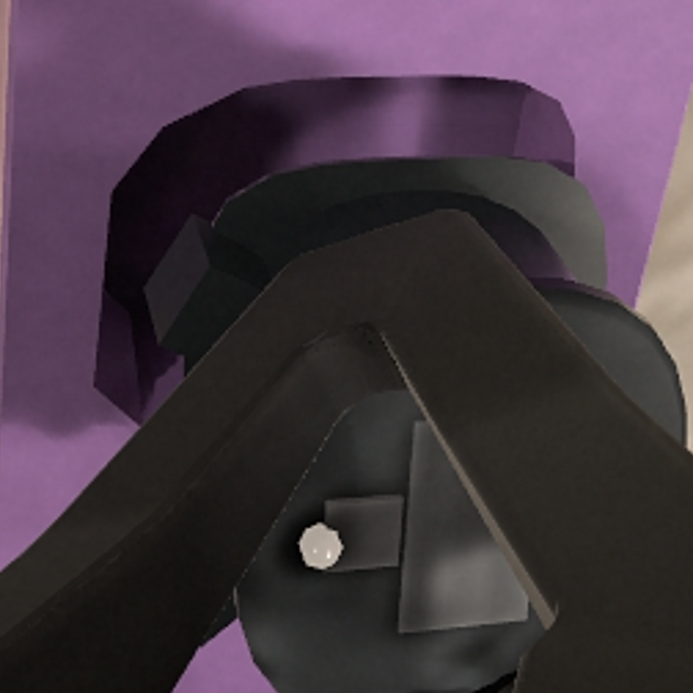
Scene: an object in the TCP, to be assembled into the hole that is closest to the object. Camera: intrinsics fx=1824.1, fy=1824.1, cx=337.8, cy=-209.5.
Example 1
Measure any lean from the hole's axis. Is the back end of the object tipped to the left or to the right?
right
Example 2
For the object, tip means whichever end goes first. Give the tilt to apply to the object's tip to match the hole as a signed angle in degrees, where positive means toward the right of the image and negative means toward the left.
+6°
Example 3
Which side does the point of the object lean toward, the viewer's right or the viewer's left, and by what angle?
The viewer's left, 6°
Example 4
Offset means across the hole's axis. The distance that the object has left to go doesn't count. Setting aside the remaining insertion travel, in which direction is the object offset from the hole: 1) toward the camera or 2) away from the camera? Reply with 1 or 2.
2
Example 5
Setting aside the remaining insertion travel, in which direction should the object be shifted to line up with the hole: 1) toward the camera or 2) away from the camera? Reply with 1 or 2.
1
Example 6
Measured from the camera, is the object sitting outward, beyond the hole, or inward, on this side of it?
Outward
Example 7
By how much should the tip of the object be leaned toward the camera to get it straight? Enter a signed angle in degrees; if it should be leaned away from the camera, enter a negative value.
14°
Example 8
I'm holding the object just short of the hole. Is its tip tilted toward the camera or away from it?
Away from the camera.
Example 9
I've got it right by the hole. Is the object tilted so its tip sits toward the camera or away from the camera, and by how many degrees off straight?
Tip away from the camera, 14°
